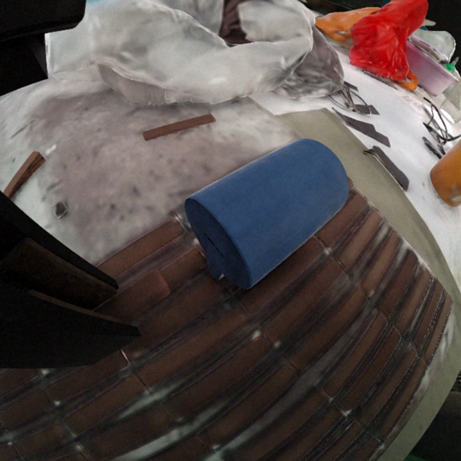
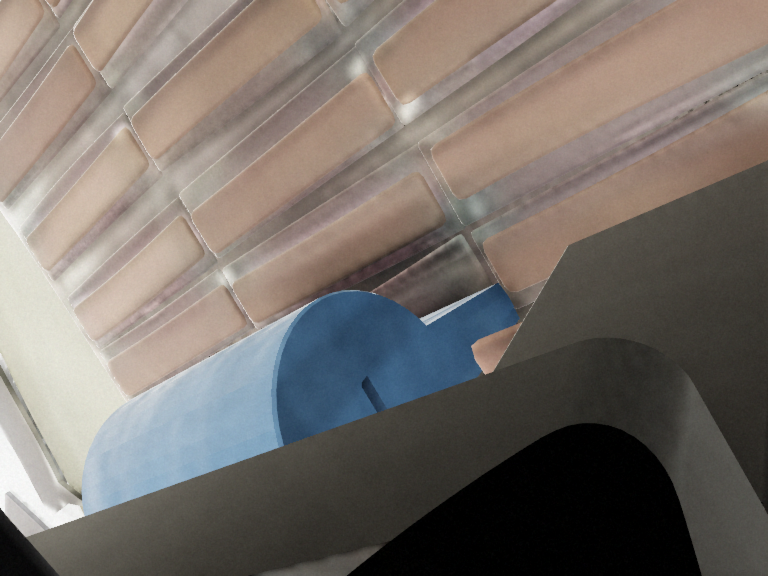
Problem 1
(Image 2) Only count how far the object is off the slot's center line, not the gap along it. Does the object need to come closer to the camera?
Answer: No.
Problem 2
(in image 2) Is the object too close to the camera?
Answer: Yes.
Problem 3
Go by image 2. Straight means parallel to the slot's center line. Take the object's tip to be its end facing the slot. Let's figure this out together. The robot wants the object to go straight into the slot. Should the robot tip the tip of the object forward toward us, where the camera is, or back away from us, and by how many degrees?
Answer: Back away from us, 9 degrees.
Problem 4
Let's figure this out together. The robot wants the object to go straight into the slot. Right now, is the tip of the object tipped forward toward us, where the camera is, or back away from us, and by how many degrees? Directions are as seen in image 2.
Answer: Forward toward us, 9 degrees.
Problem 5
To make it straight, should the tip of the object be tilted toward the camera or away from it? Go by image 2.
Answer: The tip should be tilted 9° away from the camera.
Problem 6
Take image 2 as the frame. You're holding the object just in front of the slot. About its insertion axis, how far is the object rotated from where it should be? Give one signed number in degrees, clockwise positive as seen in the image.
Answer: -12°
